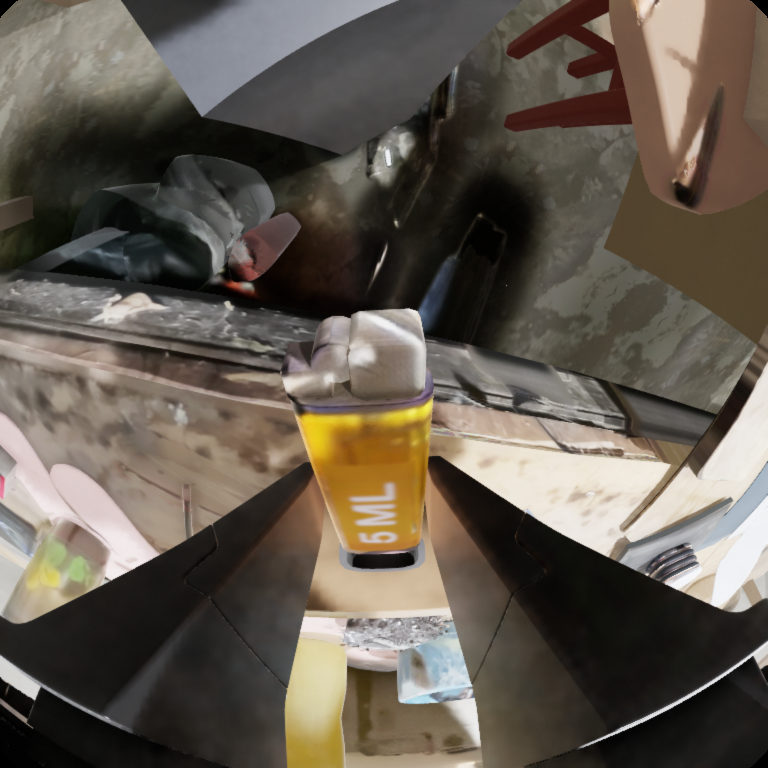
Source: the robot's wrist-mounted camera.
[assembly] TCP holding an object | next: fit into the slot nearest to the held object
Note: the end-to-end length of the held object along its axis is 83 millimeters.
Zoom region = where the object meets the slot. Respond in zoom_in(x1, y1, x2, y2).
zoom_in(280, 310, 600, 630)
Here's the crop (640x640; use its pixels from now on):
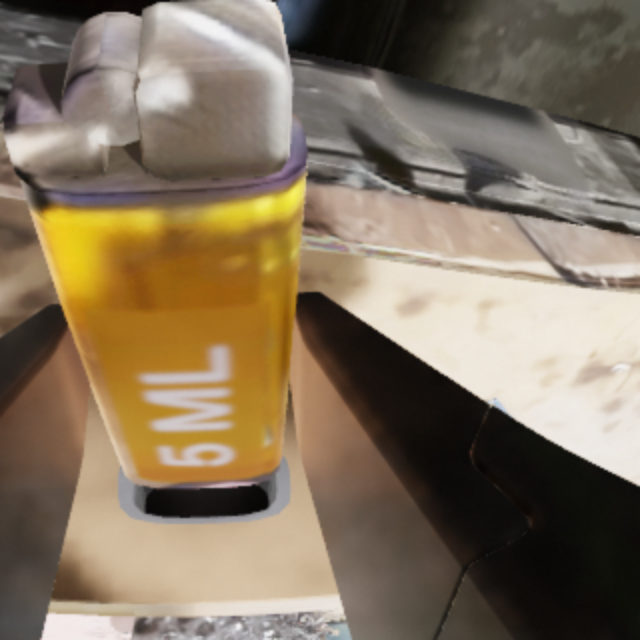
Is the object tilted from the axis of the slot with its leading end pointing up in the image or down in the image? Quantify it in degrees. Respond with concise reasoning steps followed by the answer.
Leading end at (202, 458)
50 mm back along its center line: (178, 284)
If it were straight, that would be at (188, 330)
The difference has a component of 47.0 px up in the image
At about 8.11 px/mm, that's 47.0 / 8.11 = 5.8 mm
Its tail end leans asin(5.8 / 50) = 7° that way, so its leading end points down in the image
=> 7° down
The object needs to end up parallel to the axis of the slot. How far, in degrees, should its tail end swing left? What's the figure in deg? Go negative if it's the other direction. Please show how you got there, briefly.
Leading end at (202, 458)
50 mm back along its center line: (178, 284)
If it were straight, that would be at (188, 330)
The difference has a component of 10.5 px left
At about 9.21 px/mm, that's 10.5 / 9.21 = 1.1 mm
Its tail end leans asin(1.1 / 50) = 1° that way, so its leading end points right
=> -1
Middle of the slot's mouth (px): (204, 484)
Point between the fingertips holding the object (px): (198, 320)
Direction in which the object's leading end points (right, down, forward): [0.04, 0.73, 0.68]
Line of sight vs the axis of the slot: 14°
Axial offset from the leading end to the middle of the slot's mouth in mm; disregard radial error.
Can't tell exactly when looking along the axis: probably 16 to 31 mm. A side view would help.
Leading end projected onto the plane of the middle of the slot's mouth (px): (205, 484)
